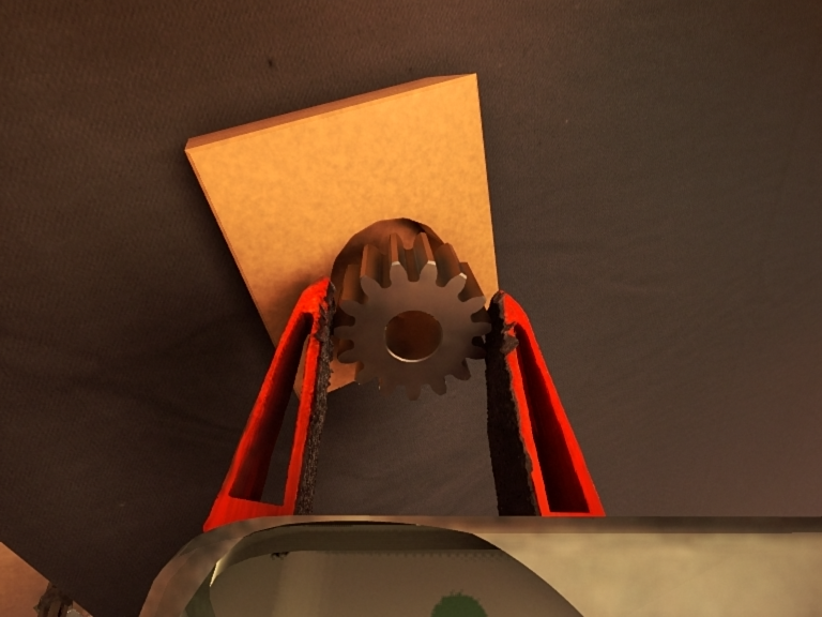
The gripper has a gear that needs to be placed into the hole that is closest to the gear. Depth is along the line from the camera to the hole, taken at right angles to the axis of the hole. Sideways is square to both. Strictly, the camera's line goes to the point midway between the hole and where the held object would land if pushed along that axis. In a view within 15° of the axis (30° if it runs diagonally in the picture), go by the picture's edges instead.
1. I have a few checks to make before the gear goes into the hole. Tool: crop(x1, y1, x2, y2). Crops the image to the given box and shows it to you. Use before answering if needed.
crop(260, 220, 520, 480)
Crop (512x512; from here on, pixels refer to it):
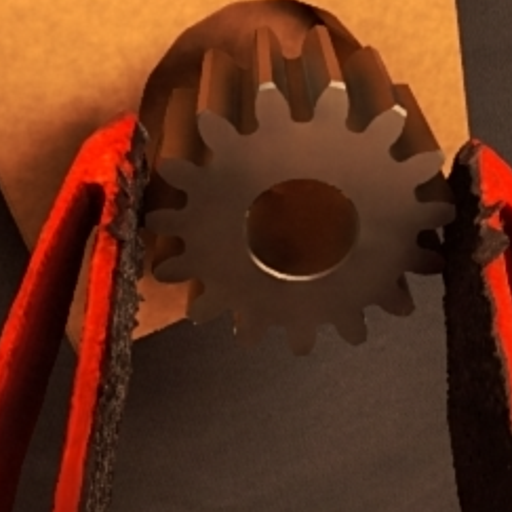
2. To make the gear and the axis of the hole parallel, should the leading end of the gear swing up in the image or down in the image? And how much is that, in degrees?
down, 15°
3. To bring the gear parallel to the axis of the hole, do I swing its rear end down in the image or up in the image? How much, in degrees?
up, 15°
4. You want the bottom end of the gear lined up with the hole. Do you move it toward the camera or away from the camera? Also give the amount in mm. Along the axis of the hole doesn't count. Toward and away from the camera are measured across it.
0 mm
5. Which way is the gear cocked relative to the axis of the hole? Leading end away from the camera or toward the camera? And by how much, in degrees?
away, 14°
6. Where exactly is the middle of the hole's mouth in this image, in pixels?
(262, 124)
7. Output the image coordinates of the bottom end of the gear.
(291, 151)
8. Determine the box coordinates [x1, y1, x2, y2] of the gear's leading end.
[158, 23, 423, 261]
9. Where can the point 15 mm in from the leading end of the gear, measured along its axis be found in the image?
(297, 195)
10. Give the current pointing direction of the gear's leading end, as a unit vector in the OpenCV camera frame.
[-0.06, -0.44, 0.89]
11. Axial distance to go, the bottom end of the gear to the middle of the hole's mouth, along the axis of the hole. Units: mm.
12 mm
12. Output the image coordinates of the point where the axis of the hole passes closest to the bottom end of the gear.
(289, 151)
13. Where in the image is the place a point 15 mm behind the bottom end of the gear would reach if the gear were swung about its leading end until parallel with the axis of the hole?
(332, 191)
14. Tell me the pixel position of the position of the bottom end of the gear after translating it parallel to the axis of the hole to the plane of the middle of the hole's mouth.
(263, 124)
